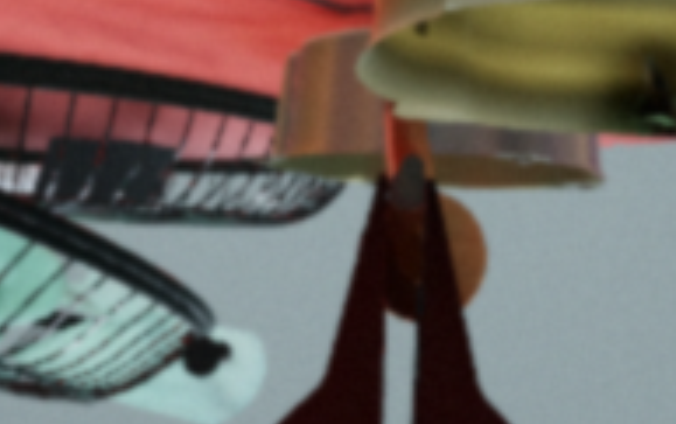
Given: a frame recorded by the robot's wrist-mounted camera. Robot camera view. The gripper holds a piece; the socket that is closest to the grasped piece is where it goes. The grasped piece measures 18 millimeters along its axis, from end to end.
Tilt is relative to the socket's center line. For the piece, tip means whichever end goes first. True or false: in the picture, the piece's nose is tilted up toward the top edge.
False
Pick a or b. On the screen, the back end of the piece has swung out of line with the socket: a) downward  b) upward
b
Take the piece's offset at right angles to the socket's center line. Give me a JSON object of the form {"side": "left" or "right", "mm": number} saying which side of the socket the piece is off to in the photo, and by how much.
{"side": "left", "mm": 2.4}
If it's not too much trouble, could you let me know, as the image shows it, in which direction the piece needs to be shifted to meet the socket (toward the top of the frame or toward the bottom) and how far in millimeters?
Toward the bottom of the frame, 9.2 mm
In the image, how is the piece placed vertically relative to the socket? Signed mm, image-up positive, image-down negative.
+9.2 mm
